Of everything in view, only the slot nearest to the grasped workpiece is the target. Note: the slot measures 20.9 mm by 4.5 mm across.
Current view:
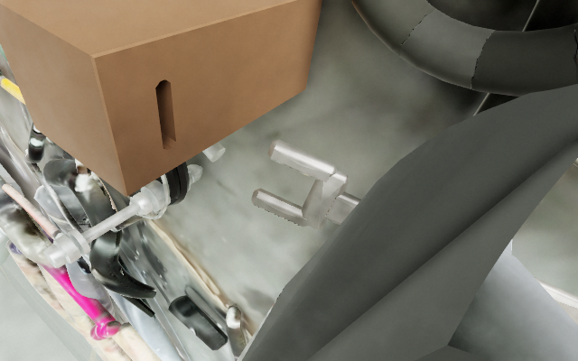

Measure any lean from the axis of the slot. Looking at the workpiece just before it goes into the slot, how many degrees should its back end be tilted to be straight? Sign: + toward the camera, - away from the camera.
+19°
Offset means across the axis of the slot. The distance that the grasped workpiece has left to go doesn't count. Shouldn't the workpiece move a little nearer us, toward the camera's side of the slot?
Yes
